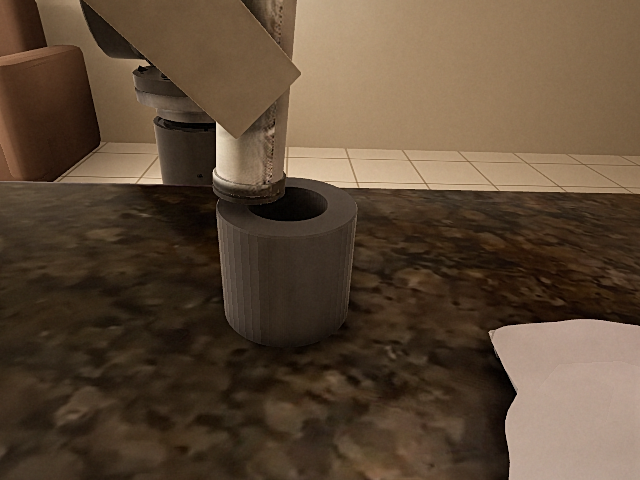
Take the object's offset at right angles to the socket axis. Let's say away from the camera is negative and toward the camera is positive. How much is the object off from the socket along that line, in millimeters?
-3 mm

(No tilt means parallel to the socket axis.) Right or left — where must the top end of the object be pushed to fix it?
It must be pushed to the left.

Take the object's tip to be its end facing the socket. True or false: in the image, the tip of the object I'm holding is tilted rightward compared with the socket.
False

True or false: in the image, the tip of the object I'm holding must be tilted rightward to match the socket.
True

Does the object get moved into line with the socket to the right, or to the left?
right
